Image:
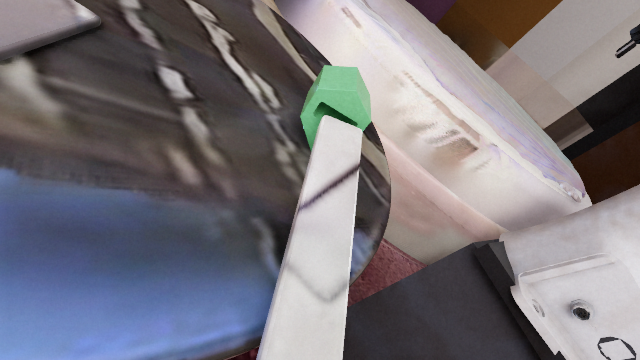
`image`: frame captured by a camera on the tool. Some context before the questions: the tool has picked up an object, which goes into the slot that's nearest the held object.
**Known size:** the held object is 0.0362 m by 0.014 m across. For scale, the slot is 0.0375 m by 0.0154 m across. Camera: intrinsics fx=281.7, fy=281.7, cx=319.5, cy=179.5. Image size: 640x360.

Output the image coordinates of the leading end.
(340, 126)
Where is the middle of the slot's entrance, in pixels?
(335, 119)
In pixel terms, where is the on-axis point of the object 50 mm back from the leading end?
(333, 168)
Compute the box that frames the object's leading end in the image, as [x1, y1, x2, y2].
[320, 114, 361, 138]
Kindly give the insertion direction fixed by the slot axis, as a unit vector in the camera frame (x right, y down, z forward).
[0.11, -0.66, 0.74]
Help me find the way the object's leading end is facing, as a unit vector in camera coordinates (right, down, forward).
[0.16, -0.73, 0.67]
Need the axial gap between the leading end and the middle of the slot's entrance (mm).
4.5 mm
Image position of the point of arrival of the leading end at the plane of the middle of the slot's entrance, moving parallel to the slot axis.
(341, 124)
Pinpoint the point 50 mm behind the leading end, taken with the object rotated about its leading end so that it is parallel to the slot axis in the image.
(336, 163)
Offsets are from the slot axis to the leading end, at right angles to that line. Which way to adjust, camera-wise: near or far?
Near.
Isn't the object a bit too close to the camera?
No
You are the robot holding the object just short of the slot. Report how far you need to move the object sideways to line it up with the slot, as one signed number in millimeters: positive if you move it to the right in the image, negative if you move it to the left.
-5.4 mm
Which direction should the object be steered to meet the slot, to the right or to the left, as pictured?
It should be steered to the left.
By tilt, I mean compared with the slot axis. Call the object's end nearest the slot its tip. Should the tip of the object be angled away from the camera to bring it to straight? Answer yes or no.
yes
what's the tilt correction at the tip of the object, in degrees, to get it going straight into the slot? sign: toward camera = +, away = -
-6°
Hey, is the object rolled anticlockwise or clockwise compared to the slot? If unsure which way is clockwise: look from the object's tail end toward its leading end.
Anticlockwise
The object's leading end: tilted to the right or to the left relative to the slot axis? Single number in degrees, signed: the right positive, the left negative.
2
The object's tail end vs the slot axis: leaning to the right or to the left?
Left
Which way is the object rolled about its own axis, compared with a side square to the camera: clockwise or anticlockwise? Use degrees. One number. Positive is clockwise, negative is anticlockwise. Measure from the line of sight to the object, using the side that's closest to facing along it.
15
